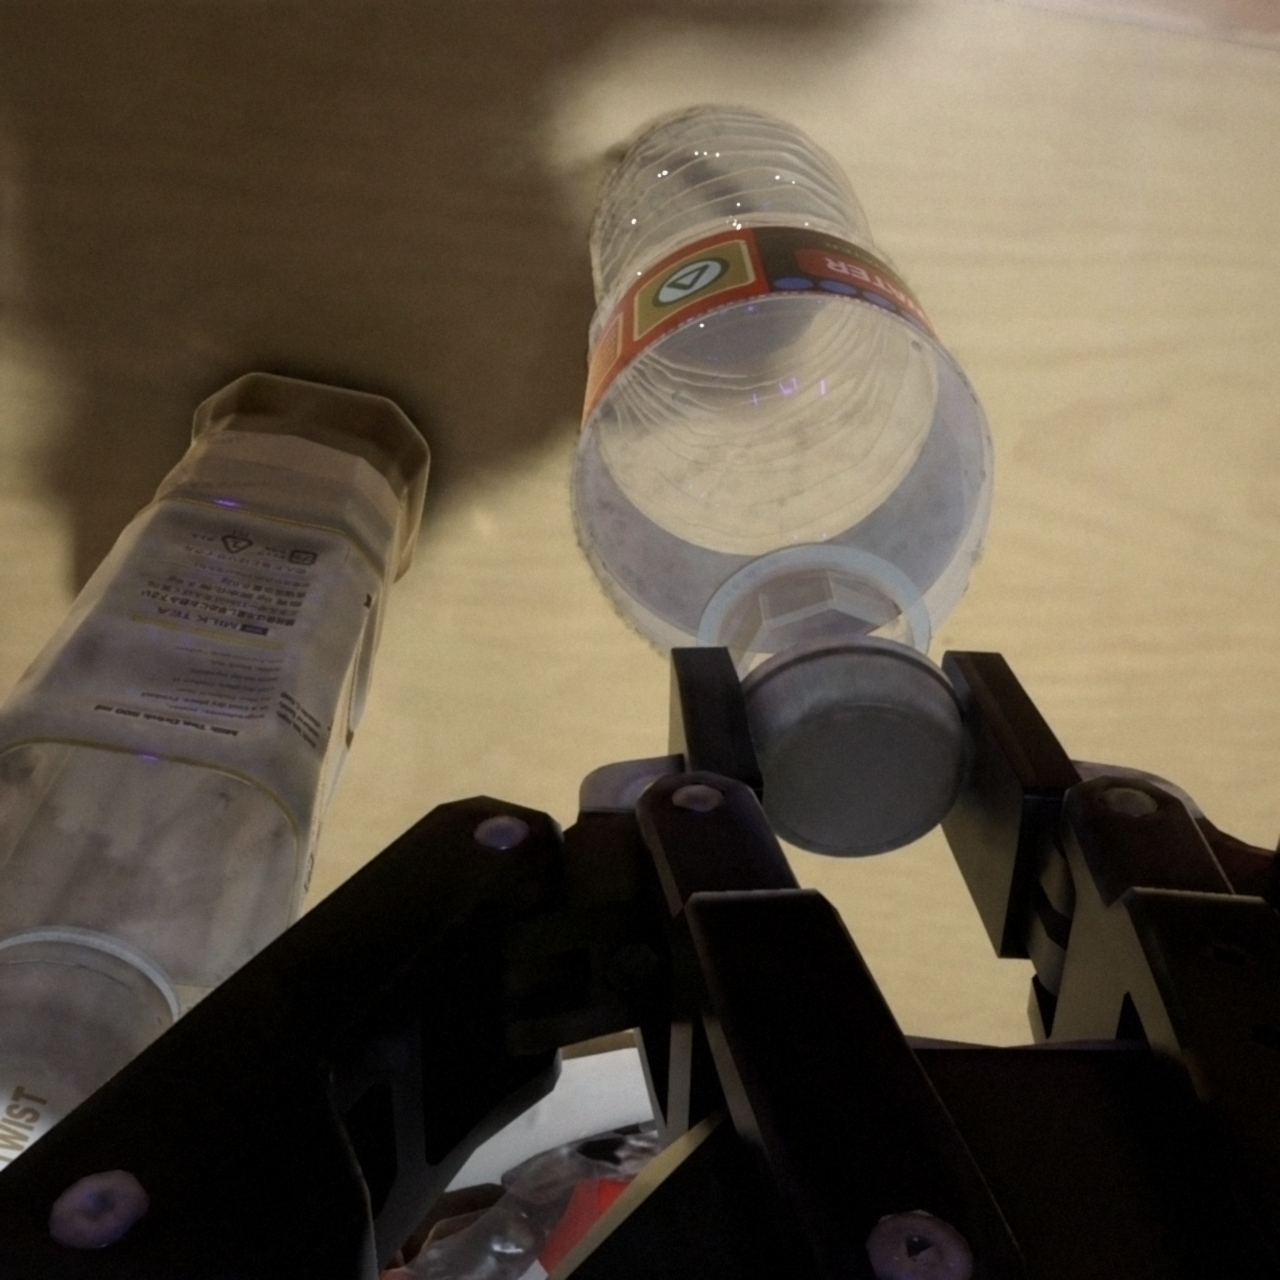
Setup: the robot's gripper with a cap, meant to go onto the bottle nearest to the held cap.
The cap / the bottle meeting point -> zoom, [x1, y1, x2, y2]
[620, 510, 1030, 920]
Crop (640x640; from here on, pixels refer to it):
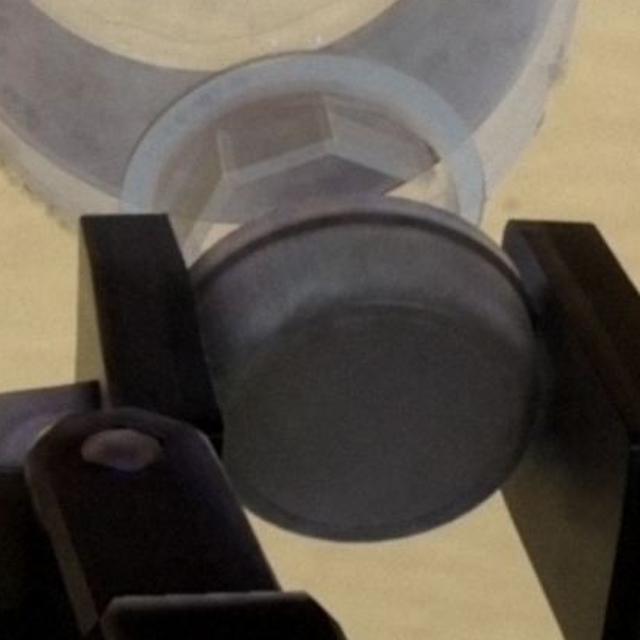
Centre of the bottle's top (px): [320, 264]
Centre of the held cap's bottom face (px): [342, 339]
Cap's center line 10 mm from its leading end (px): [361, 415]
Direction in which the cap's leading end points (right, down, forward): [-0.01, -0.52, 0.85]
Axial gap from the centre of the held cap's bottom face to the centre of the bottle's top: 7.5 mm
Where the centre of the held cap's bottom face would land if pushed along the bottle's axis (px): [330, 285]
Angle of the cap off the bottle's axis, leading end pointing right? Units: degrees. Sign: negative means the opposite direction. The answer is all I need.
-1
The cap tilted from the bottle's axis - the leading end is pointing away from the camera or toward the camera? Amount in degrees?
Away, 2°
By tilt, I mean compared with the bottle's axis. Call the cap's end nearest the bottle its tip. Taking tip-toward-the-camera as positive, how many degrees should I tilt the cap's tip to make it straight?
2 degrees
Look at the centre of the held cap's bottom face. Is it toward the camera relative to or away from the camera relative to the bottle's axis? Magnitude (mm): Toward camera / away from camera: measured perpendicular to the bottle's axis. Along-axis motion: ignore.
Away, 2.2 mm
